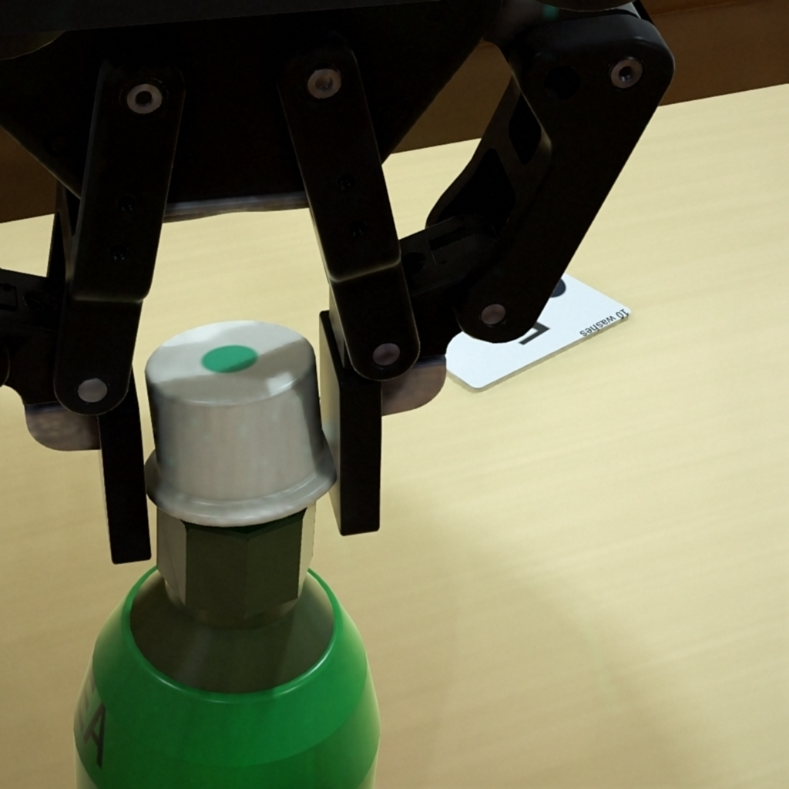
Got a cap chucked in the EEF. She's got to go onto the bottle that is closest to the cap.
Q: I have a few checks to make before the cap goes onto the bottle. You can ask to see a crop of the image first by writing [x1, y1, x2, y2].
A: [100, 310, 410, 620]
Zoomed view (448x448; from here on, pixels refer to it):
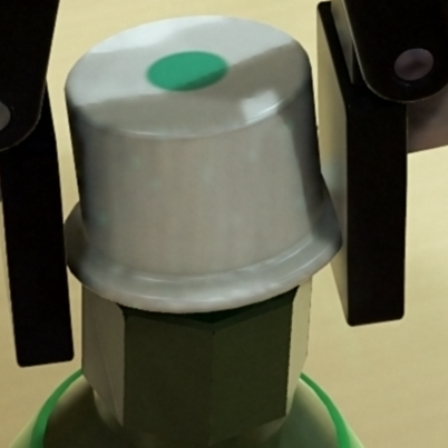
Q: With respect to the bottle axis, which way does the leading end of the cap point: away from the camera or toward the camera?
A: toward
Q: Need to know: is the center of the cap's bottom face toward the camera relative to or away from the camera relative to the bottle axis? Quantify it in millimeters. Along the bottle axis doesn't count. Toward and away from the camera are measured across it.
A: toward, 2.1 mm
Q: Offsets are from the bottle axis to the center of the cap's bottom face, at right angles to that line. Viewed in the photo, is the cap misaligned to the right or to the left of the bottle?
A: Right
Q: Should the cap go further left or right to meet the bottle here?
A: left
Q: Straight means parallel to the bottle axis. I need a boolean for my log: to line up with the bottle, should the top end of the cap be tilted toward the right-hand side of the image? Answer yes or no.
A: yes
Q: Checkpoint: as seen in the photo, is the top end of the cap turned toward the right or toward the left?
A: left
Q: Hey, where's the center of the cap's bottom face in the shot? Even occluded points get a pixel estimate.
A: (206, 235)
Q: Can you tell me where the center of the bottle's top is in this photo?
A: (199, 252)
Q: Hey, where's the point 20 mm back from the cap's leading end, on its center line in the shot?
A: (189, 95)
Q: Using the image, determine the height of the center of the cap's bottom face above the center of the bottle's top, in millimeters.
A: 4.6 mm
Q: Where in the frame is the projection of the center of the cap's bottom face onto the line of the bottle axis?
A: (200, 224)
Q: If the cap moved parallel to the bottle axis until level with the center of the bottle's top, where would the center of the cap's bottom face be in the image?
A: (205, 262)
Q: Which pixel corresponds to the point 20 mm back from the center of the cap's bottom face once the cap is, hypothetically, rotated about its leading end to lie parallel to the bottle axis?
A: (211, 109)
